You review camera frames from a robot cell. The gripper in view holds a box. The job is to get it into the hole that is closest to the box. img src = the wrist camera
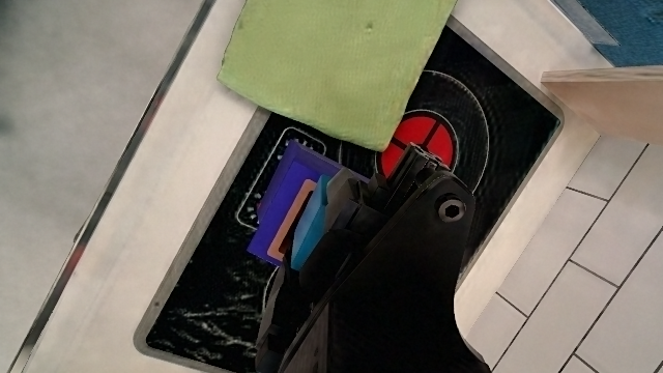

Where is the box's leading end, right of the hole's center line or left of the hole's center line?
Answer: Right
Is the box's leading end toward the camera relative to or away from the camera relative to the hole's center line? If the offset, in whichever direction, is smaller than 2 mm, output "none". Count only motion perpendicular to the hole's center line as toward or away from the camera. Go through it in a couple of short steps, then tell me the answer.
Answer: Leading end at (339, 215), hole at (326, 238)
Gap along the axis ≈ 4.9 mm
Pushed straight in, it lands at (339, 211)
Its miss has a component of 27.6 px toward the camera
Scale that way ≈ 2.07 px/mm
Offset = 27.6 / 2.07 = 13.3 mm
Final answer: Toward
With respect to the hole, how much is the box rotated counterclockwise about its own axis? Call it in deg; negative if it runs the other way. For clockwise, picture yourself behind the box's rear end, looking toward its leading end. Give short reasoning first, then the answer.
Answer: Across its leading end, its midline runs from (307, 202) to (370, 227)
Matched to the hole, that would run from (308, 201) to (369, 229)
So it's rolled about 4° counterclockwise
Final answer: 4
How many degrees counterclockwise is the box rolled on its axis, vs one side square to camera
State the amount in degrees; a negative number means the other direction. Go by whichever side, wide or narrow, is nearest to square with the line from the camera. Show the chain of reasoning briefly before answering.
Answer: Across its leading end, its midline runs from (307, 202) to (370, 227)
Square to the camera, that would run from (305, 218) to (374, 211)
So it's rolled about 30° clockwise
Final answer: -30
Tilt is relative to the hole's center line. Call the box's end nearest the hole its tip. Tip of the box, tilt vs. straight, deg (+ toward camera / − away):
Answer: 8°
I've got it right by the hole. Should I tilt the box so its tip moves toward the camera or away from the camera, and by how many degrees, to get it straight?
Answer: Tip away from the camera, 8°
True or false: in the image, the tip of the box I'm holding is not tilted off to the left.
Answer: False
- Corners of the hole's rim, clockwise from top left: (310, 189), (377, 224), (342, 283), (277, 250)
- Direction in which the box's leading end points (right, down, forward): [-0.03, -0.40, 0.92]
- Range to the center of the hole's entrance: 17.2 cm
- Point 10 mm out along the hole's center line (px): (325, 247)
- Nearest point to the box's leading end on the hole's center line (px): (326, 242)
